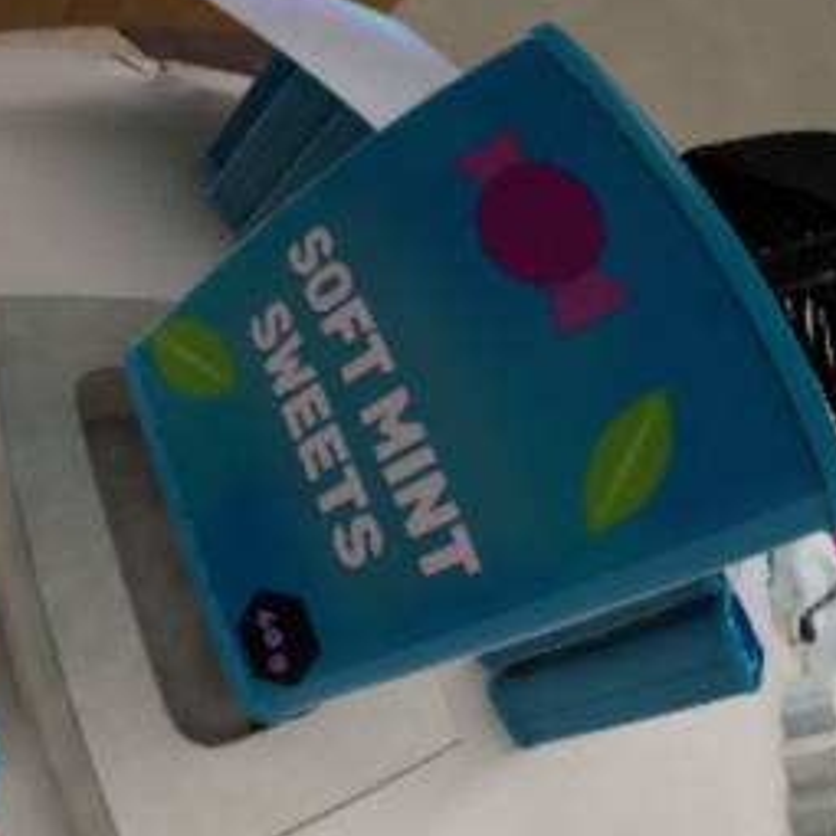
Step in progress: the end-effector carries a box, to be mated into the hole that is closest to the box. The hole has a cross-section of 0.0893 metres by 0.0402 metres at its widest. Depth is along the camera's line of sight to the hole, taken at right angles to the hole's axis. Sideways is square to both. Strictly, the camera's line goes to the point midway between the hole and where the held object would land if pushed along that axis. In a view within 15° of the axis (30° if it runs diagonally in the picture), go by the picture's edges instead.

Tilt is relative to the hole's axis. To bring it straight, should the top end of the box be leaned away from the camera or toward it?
Lean it 10 degrees toward the camera.
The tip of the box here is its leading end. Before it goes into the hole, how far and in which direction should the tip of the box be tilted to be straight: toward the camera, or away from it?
10° away from the camera
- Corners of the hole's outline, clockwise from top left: (67, 367), (217, 368), (341, 701), (183, 760)
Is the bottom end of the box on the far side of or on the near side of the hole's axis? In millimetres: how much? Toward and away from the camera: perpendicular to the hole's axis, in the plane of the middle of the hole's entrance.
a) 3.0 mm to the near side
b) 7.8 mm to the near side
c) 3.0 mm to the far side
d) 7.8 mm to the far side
c
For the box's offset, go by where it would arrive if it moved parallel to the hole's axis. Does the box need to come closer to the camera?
Yes.
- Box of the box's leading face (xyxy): [115, 337, 356, 735]
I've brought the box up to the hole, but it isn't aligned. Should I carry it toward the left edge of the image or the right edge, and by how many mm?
The left edge, 3.5 mm
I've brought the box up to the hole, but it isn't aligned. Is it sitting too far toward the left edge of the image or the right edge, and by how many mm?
The right edge, 3.5 mm
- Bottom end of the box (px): (237, 513)
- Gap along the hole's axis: 9.2 mm
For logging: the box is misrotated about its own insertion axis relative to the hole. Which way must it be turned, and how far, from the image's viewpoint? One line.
clockwise 3 degrees
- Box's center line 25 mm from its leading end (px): (326, 456)
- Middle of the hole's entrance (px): (198, 529)
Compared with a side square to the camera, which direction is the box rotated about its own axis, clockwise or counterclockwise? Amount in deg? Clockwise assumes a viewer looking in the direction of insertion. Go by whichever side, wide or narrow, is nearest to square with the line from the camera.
20° clockwise
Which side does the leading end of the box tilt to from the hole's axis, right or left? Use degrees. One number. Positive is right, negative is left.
-9
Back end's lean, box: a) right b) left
a
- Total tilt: 14°
